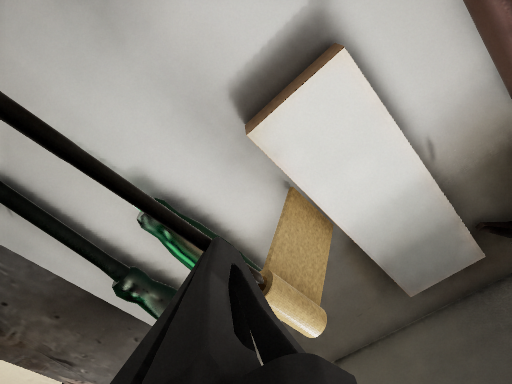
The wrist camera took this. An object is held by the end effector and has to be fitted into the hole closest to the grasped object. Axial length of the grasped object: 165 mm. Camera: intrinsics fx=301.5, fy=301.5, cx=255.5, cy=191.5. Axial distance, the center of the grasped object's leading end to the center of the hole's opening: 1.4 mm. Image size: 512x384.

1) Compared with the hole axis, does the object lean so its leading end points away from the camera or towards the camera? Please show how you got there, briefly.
If it were straight, the object would be seen about 54° from end-on
It's seen about 48° from end-on
Its tail end leans 54 - 48 = 6° towards the camera, so its leading end points away from the camera
Answer: Away
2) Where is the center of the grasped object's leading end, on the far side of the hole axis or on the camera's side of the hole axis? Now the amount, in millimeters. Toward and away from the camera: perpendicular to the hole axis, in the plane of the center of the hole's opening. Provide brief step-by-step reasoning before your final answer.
Leading end at (262, 282), hole at (260, 284)
Gap along the axis ≈ 1.4 mm
Pushed straight in, it lands at (264, 283)
Its miss has a component of 2.9 px towards the camera
Scale that way ≈ 1.19 px/mm
Offset = 2.9 / 1.19 = 2.4 mm
Answer: Camera's side, 2.4 mm
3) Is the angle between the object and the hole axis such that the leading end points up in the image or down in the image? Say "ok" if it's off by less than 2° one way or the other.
ok
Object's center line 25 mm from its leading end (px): (228, 259)
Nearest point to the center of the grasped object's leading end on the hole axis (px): (258, 283)
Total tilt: 6°
